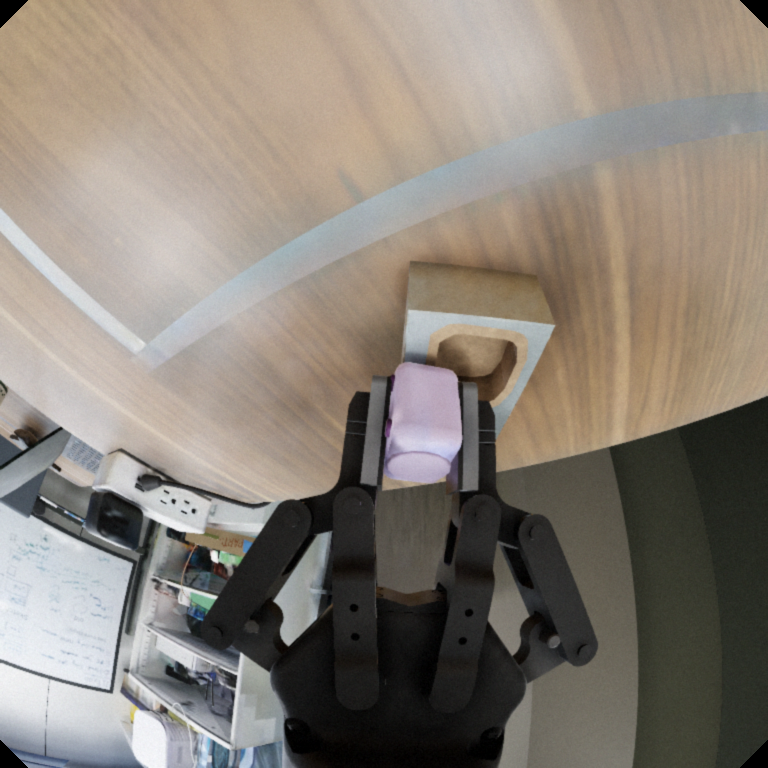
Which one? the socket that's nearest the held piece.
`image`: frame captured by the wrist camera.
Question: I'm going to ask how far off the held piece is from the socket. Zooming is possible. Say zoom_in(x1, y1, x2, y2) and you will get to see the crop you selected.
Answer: zoom_in(300, 220, 620, 540)
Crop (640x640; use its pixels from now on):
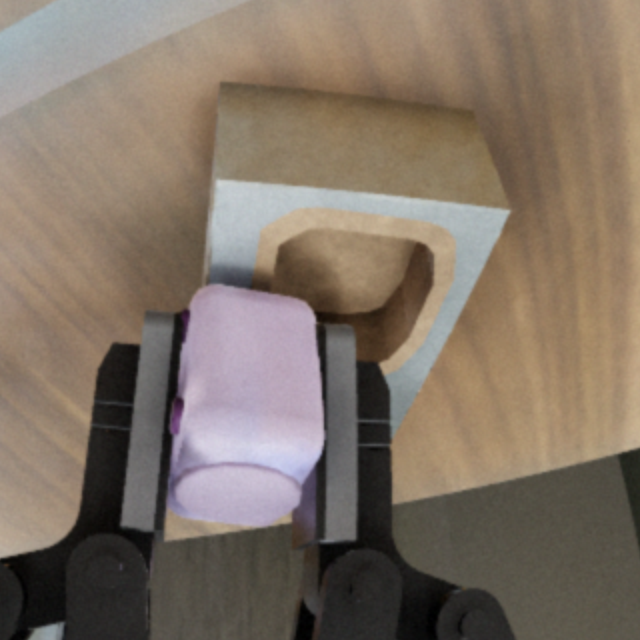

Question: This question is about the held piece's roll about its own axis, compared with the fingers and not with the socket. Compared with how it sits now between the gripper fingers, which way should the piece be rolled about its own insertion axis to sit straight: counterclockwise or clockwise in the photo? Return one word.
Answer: counterclockwise

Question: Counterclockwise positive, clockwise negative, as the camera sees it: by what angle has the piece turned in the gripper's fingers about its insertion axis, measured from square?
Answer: -6°

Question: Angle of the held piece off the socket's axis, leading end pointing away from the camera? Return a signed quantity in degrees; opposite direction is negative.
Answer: 1

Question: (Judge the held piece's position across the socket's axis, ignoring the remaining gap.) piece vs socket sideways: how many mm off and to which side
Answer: 20.3 mm, left

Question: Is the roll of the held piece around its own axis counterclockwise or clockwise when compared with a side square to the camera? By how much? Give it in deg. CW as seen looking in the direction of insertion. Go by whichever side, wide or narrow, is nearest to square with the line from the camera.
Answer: clockwise, 11°

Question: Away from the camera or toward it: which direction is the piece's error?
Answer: Away from the camera.

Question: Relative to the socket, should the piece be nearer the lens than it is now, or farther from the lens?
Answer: Nearer

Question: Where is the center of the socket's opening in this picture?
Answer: (346, 305)

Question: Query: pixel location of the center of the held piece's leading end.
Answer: (240, 337)

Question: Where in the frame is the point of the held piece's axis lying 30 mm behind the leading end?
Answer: (238, 480)

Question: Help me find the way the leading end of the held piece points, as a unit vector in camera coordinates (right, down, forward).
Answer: [0.07, -0.77, 0.63]

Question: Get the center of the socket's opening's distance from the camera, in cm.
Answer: 13.8 cm

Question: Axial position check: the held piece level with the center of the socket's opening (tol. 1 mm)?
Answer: no

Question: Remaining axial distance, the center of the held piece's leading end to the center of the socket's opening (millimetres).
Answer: 5.1 mm

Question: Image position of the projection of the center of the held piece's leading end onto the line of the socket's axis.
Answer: (348, 327)
